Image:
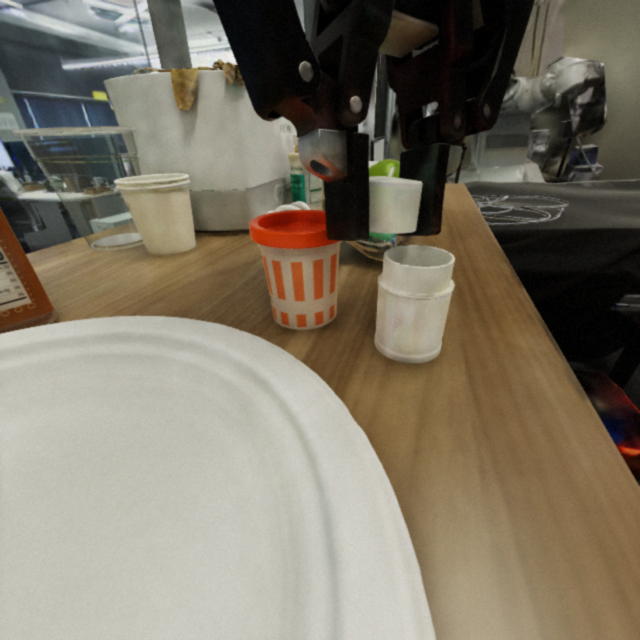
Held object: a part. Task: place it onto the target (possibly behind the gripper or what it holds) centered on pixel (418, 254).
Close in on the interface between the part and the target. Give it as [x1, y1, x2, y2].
[290, 100, 530, 340]
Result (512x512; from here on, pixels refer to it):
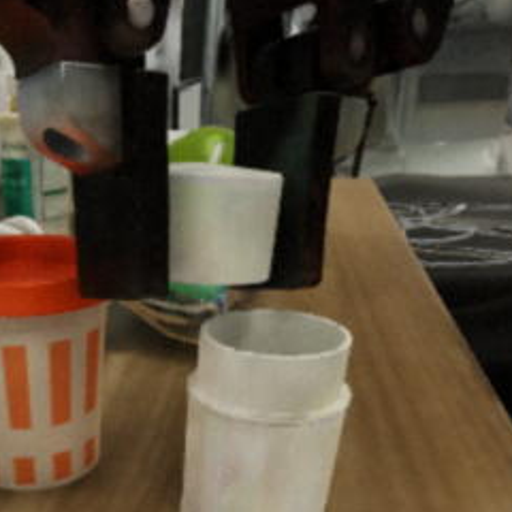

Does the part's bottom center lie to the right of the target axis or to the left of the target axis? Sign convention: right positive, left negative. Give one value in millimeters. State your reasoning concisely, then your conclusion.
Bottom at (188, 272), target at (273, 330)
Gap along the axis ≈ 9.7 mm
Pushed straight on, it lands at (185, 318)
Its miss has a component of 89.1 px left
Scale that way ≈ 4.89 px/mm
Offset = 89.1 / 4.89 = 18.2 mm
So: -18.2

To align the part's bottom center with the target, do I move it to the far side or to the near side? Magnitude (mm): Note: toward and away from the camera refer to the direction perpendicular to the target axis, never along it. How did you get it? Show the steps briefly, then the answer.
Bottom at (188, 272), target at (273, 330)
Gap along the axis ≈ 9.7 mm
Pushed straight on, it lands at (185, 318)
Its miss has a component of 9.0 px to the far side
Scale that way ≈ 1.53 px/mm
Offset = 9.0 / 1.53 = 5.9 mm
So: 5.9 mm to the near side

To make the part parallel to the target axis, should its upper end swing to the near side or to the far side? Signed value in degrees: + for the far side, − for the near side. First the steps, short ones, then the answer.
If it were straight, the part would be seen about 76° from end-on
It's seen about 83° from end-on
Its upper end leans 83 - 76 = 7° to the far side, so its bottom points to the near side
So: -7
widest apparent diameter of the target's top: 151 px
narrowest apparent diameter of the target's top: 48 px
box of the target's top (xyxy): [199, 308, 351, 356]
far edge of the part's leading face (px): (192, 263)
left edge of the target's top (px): (199, 327)
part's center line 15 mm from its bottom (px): (196, 195)
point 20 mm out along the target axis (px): (286, 227)
